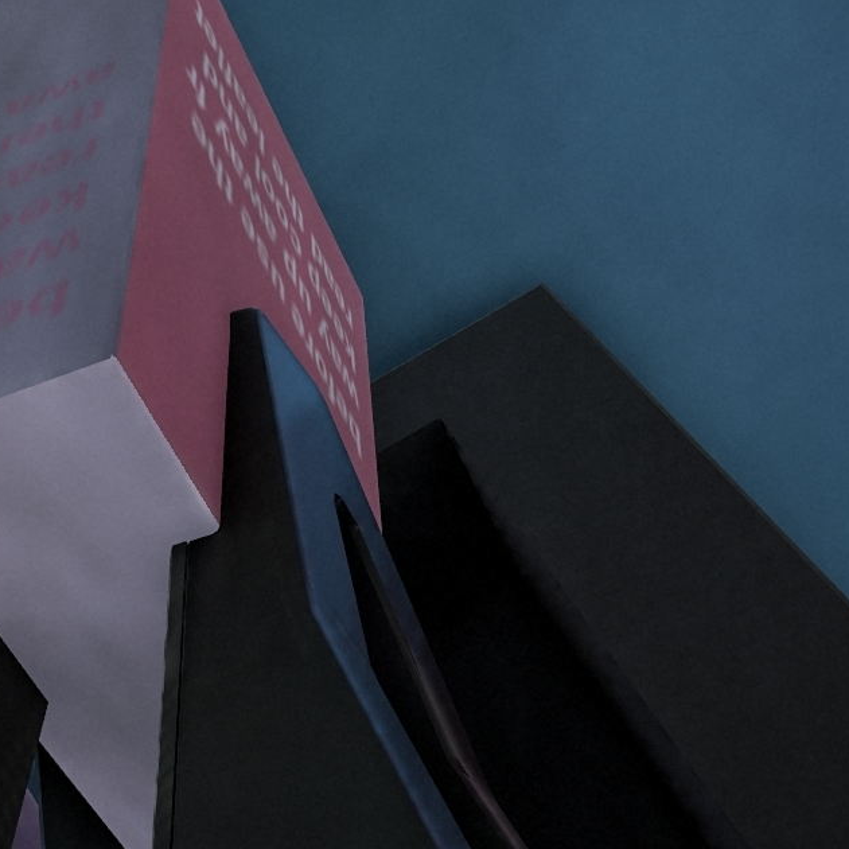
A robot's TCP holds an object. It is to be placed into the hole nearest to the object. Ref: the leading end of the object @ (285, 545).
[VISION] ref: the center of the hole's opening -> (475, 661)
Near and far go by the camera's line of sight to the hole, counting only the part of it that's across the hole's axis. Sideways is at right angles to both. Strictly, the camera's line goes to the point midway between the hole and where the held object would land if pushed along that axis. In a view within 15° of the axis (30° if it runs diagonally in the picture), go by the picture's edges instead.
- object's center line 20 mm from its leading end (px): (191, 385)
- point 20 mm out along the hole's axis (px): (403, 532)
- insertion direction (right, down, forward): [0.38, 0.73, 0.57]
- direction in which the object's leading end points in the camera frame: [0.37, 0.75, 0.55]
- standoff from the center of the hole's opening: 0.027 m
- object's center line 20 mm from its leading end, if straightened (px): (188, 390)
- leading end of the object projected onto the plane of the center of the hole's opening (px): (392, 715)

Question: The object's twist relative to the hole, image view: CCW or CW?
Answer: CW

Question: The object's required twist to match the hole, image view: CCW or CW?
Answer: CCW

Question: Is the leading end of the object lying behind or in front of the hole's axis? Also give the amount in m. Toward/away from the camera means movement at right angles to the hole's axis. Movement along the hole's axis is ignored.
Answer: 0.000 m

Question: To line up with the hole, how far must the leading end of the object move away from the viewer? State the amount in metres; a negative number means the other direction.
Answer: 0.000

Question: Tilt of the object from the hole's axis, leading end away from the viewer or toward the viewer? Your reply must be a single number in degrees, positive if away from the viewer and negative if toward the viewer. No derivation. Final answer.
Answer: -1.2
